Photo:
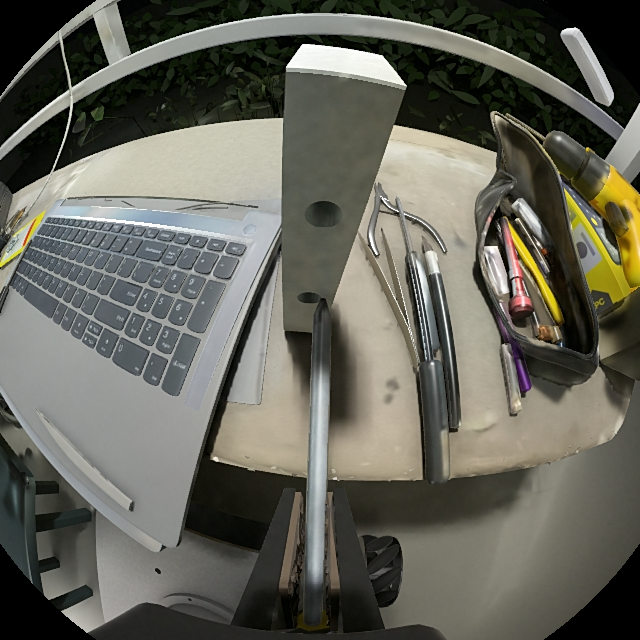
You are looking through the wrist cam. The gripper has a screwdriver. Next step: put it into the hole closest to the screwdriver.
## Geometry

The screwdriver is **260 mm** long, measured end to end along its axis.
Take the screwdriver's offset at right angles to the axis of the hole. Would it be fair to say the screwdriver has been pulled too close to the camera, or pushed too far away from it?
pulled
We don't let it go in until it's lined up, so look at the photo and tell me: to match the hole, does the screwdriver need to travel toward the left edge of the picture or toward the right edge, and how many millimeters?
Toward the left edge, 6.0 mm
